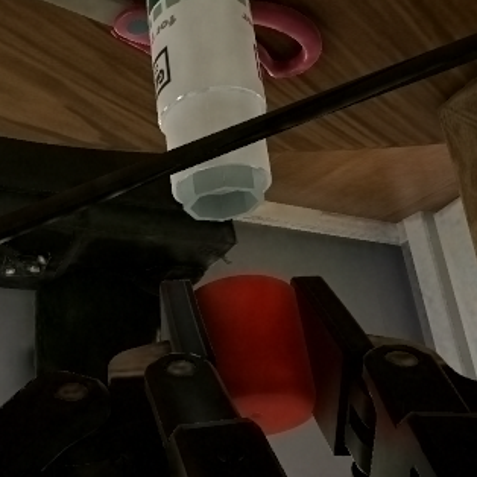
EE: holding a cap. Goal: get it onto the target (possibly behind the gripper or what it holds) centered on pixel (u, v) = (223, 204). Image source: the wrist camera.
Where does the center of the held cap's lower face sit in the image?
(238, 306)
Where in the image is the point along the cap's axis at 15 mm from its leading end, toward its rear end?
(248, 366)
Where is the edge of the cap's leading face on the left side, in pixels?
(180, 314)
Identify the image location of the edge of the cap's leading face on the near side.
(233, 274)
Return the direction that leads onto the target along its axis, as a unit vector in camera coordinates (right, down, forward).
[-0.06, -0.93, 0.36]
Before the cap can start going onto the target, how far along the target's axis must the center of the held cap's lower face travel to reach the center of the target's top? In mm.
24.7 mm
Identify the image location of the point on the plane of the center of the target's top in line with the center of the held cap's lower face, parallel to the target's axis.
(225, 207)
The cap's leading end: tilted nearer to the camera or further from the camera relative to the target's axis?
further
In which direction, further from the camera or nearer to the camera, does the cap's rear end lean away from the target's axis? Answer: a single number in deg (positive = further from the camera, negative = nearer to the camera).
-14
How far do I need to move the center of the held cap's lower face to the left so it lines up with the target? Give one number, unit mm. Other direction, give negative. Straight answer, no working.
0.2
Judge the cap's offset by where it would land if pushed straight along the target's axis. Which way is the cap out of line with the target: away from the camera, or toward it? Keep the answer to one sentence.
It is out of line away from the camera.
